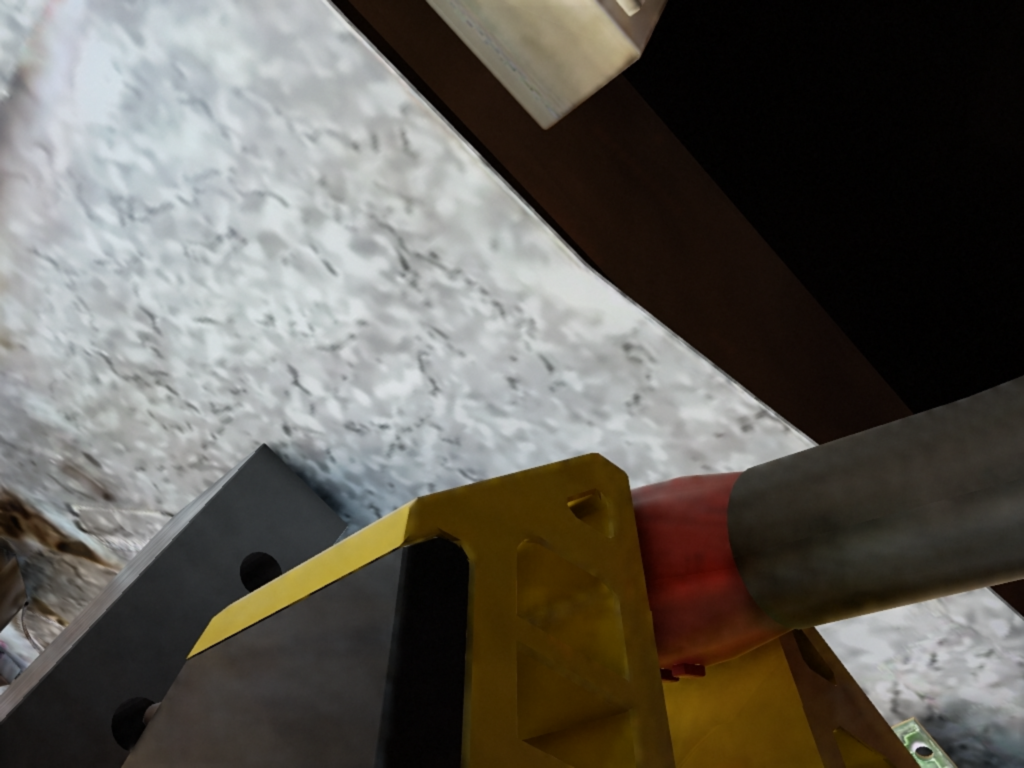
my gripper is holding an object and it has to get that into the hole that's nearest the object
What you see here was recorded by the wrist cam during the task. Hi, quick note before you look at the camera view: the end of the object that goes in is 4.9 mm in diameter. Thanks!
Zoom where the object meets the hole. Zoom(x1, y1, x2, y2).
zoom(80, 648, 200, 768)
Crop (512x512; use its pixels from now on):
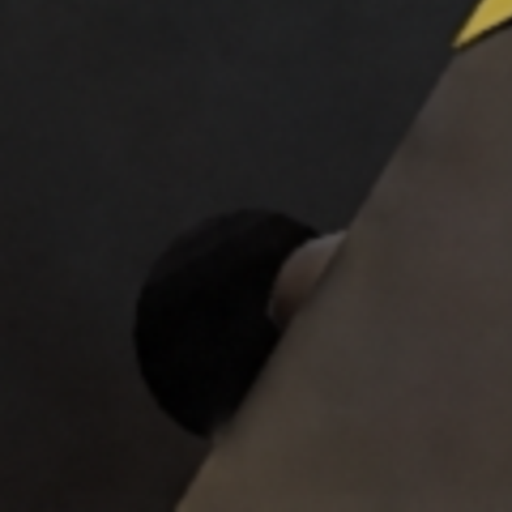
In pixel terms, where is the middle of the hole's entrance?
(249, 327)
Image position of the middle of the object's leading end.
(266, 313)
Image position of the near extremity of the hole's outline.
(144, 383)
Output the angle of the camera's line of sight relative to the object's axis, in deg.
22
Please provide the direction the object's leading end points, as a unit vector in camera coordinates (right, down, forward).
[-0.64, 0.33, 0.70]
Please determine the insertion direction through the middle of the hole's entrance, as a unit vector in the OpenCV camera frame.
[-0.63, 0.43, 0.65]
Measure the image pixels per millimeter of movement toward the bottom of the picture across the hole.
22.2
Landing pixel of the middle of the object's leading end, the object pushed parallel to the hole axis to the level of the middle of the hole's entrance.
(245, 324)
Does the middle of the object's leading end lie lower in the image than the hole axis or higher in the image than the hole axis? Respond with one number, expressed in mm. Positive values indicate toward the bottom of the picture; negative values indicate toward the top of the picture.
0
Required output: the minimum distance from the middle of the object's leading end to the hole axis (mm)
0
